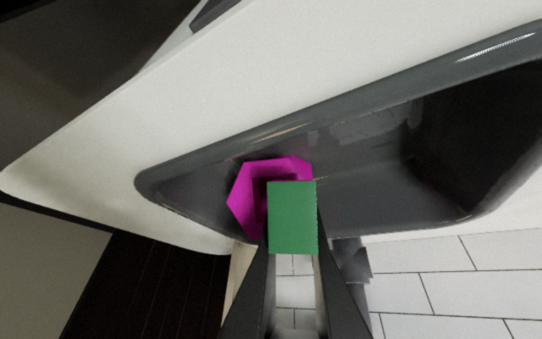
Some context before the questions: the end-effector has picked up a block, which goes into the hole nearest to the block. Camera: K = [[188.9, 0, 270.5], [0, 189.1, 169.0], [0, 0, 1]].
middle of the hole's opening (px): [268, 199]
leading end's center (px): [292, 206]
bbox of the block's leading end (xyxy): [274, 179, 312, 233]
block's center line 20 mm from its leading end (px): [292, 211]
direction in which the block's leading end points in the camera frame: [0.13, 0.03, 0.99]
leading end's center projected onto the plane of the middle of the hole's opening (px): [294, 201]

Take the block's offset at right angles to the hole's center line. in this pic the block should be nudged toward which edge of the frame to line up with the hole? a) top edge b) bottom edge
a

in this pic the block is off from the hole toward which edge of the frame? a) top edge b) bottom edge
b

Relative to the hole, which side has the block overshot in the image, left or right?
Right

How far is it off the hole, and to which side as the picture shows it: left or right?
21.9 mm to the right

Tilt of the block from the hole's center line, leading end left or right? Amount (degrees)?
3 deg left

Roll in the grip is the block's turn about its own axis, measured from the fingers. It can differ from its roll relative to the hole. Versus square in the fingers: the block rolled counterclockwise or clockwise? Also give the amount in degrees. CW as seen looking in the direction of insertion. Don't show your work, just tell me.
1 deg counterclockwise

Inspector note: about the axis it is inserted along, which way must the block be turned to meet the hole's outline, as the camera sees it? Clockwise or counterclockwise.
counterclockwise
